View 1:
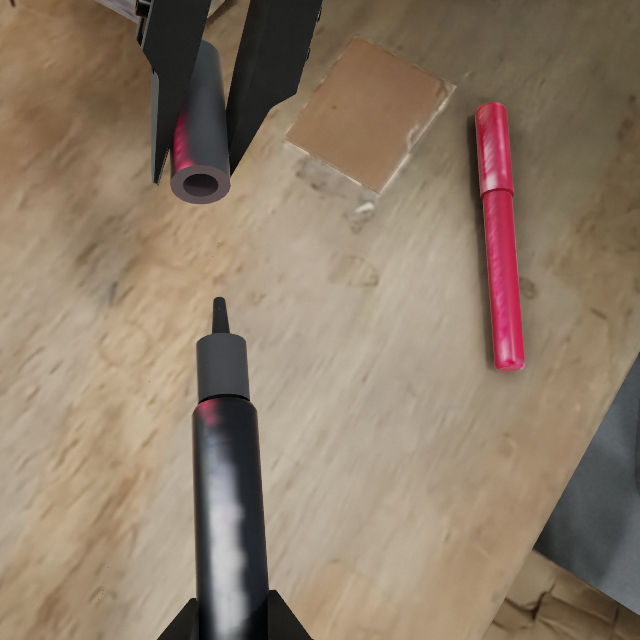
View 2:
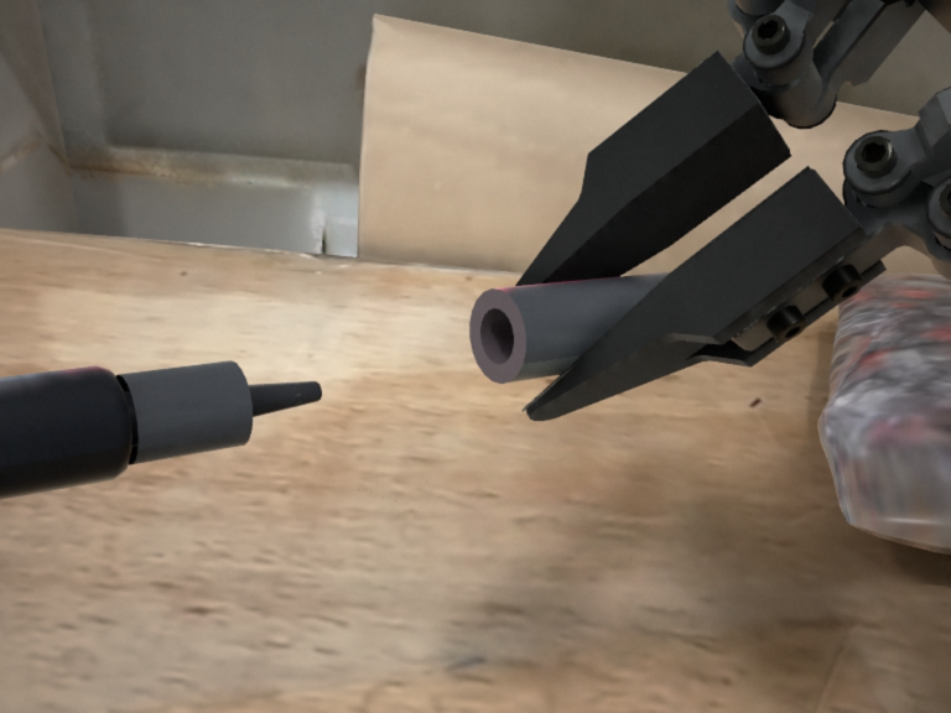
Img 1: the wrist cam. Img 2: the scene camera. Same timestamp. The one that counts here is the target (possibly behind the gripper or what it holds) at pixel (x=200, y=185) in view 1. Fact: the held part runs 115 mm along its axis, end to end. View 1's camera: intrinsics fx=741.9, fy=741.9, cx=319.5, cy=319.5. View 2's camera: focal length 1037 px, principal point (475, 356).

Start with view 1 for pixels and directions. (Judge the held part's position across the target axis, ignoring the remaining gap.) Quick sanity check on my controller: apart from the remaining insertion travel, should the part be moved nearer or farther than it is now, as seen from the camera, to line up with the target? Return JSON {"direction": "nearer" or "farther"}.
{"direction": "nearer"}
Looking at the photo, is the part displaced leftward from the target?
No
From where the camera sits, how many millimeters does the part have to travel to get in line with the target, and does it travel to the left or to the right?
3.1 mm, to the left
